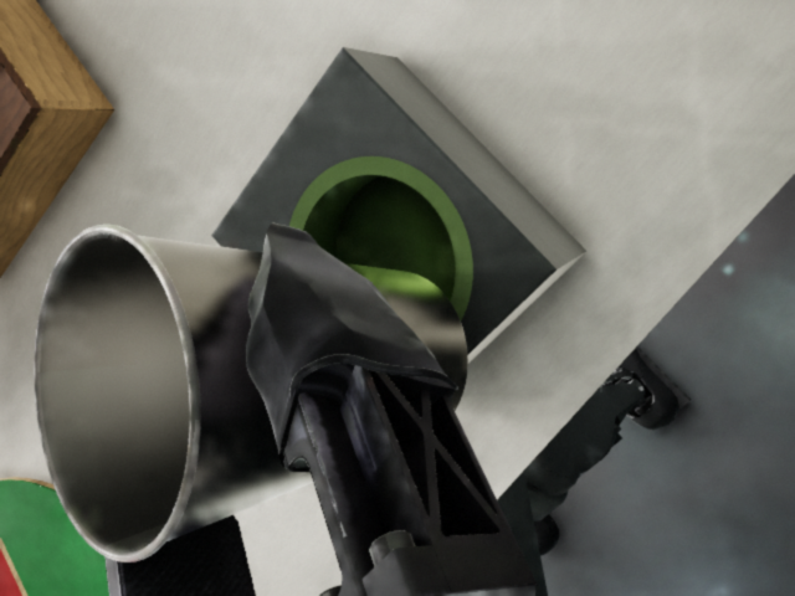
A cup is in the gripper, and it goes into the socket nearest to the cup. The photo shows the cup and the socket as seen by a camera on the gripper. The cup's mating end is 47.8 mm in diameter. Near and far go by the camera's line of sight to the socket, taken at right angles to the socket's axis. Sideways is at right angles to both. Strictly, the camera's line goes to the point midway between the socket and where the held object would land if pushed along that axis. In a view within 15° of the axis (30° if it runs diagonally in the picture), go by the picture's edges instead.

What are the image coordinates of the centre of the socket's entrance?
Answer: (373, 264)

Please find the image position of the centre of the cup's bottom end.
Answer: (402, 355)

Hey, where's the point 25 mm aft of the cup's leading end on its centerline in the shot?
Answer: (333, 363)

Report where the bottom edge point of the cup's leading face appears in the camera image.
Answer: (424, 437)

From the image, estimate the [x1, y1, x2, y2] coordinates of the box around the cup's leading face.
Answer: [344, 271, 470, 439]

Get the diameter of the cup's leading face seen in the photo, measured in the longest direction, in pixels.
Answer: 168

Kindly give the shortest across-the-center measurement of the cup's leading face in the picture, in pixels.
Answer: 125

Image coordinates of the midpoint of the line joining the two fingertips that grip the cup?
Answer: (221, 345)

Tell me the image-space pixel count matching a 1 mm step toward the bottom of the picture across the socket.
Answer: 3.6

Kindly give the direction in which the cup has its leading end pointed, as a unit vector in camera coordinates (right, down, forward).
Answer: [0.67, -0.02, 0.74]

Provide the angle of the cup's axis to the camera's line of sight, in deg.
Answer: 42.2

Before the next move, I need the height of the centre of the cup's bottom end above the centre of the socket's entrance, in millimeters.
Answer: 10

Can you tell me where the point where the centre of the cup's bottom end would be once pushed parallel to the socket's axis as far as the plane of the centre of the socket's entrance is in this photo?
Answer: (418, 345)

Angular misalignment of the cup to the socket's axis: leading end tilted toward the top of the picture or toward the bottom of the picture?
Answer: down

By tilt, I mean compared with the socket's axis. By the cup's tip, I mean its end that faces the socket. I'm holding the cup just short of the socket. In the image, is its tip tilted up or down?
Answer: Down

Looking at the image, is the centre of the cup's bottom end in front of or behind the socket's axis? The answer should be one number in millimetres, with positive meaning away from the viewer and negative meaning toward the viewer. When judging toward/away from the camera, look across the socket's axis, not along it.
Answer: -2

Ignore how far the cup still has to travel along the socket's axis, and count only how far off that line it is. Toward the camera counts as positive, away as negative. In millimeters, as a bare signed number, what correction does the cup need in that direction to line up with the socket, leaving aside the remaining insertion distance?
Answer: -2

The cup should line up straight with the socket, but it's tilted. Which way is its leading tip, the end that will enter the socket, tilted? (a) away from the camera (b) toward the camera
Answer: b

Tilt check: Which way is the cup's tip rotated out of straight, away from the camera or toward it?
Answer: The tip is rotated 10.3° toward the camera.

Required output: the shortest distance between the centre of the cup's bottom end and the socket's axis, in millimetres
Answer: 26
